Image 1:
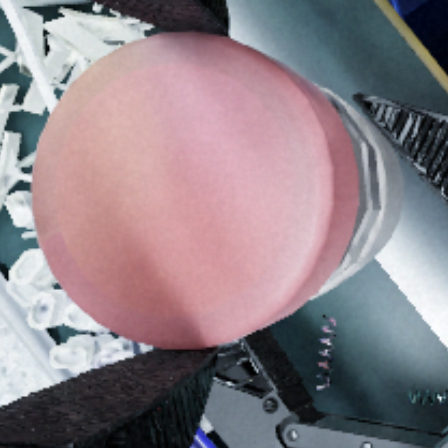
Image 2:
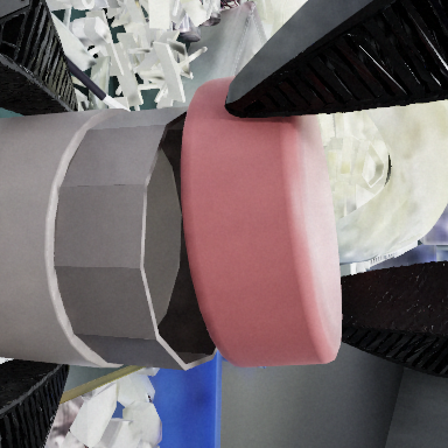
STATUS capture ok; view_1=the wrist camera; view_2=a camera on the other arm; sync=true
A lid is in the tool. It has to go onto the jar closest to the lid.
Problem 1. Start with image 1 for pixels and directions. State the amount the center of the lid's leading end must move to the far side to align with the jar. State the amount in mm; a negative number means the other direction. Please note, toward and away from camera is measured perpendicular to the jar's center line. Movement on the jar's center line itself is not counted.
-5

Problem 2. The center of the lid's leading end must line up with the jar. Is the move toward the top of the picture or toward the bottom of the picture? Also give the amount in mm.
Up, 1 mm

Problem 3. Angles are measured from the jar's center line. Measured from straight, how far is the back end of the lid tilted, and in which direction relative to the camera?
8.1°, away from the camera

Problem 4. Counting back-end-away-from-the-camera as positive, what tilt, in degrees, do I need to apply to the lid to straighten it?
-8.1 degrees

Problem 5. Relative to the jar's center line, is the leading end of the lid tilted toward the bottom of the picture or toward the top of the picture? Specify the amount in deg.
Up, 0.8°
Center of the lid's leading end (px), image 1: (223, 190)
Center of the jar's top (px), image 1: (248, 189)
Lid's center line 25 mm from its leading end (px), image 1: (176, 189)
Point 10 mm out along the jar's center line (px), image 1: (237, 189)
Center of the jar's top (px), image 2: (204, 234)
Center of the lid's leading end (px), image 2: (229, 220)
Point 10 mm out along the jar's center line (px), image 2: (237, 235)
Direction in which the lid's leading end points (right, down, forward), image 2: [-0.96, 0.14, 0.25]
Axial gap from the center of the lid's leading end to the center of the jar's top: 7 mm
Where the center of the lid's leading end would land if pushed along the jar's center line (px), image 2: (208, 220)
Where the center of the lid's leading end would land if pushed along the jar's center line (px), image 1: (230, 190)

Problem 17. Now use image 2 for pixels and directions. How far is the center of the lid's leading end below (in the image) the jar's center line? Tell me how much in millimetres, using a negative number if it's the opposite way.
-4
